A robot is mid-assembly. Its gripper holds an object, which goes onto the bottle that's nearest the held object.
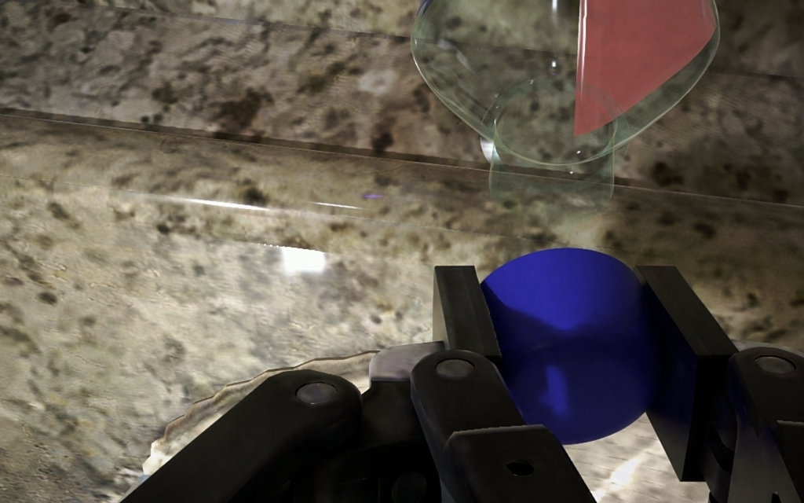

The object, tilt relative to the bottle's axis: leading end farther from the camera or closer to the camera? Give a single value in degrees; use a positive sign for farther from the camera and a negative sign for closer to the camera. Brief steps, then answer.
If it were straight, the object would be seen about 52° from end-on
It's seen about 48° from end-on
Its tail end leans 52 - 48 = 4° closer to the camera, so its leading end points farther from the camera
Answer: 4
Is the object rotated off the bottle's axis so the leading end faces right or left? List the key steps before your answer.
Leading end at (554, 310)
20 mm back along its center line: (572, 401)
If it were straight, that would be at (549, 406)
The difference has a component of 22.5 px right
At about 6.24 px/mm, that's 22.5 / 6.24 = 3.6 mm
Its tail end leans asin(3.6 / 20) = 10° that way, so its leading end points left
Answer: left
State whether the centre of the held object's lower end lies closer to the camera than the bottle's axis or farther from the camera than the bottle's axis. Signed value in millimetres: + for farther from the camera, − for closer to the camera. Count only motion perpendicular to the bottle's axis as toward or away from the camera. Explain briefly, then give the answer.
Leading end at (554, 310), bottle at (550, 185)
Gap along the axis ≈ 35.4 mm
Pushed straight on, it lands at (562, 171)
Its miss has a component of 13.8 px closer to the camera
Scale that way ≈ 3.55 px/mm
Offset = 13.8 / 3.55 = 3.9 mm
Answer: -3.9
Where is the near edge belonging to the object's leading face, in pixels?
(557, 246)
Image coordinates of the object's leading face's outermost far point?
(552, 366)
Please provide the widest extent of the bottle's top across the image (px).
127 px
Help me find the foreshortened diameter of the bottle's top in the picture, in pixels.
89 px
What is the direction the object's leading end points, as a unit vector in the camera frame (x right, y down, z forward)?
[-0.03, -0.69, 0.72]
